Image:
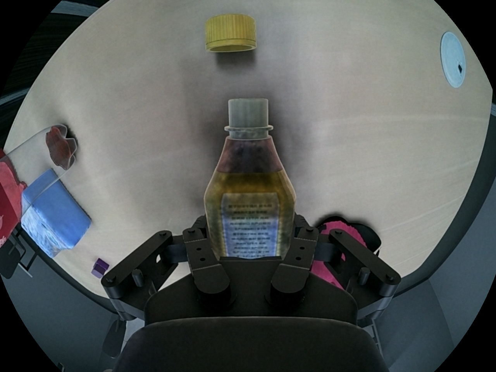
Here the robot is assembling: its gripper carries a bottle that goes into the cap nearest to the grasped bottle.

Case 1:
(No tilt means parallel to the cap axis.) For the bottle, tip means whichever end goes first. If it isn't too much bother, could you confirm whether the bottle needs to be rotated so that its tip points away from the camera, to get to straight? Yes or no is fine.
No
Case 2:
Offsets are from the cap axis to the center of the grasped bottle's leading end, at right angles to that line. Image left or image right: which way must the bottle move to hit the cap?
Image left
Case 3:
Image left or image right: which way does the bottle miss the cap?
Image right
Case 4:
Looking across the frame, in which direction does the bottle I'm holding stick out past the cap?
To the right.
